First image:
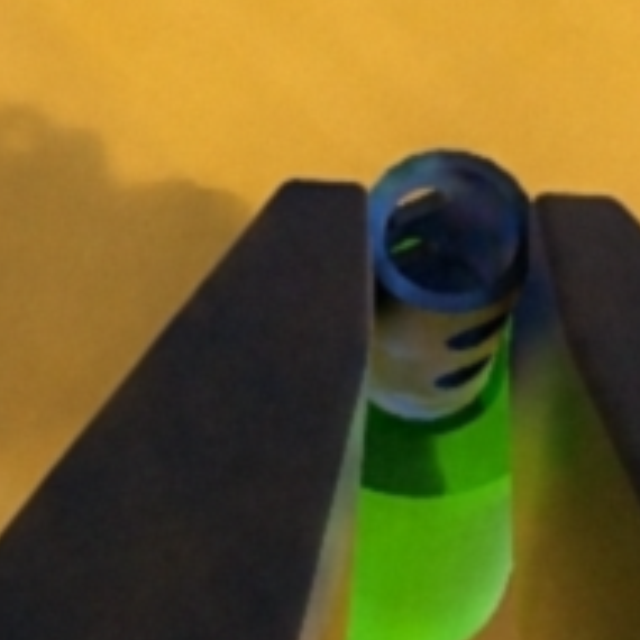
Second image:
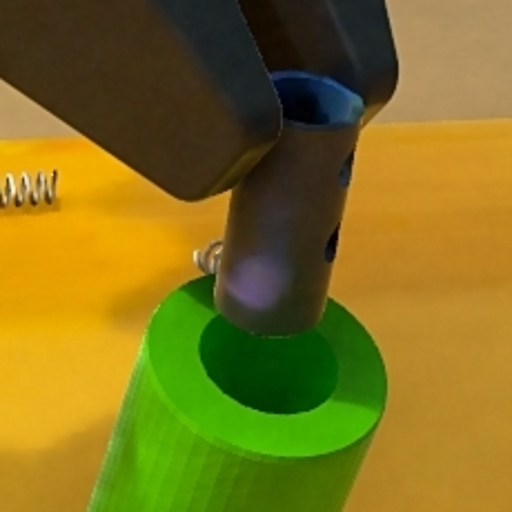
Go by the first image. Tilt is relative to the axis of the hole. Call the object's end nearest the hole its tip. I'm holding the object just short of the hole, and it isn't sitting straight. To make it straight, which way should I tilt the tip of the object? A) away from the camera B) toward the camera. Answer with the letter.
B
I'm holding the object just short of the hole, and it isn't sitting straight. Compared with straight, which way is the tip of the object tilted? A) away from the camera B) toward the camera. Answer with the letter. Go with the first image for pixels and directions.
A
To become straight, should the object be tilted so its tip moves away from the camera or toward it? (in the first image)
It should be tilted so its tip moves toward the camera.
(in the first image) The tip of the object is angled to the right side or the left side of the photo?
It is angled to the left side.
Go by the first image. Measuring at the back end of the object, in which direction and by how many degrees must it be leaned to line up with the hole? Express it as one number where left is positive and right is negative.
+2°
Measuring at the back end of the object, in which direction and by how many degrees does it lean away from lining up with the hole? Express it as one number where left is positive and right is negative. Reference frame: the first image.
-2°
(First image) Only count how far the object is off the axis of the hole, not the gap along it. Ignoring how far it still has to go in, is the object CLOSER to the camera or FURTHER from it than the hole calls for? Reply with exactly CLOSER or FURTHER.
CLOSER
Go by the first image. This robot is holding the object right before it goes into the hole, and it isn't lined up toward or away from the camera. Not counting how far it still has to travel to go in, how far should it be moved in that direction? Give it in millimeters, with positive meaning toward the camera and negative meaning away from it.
-2 mm
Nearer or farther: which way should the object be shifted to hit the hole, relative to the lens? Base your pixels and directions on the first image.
Farther
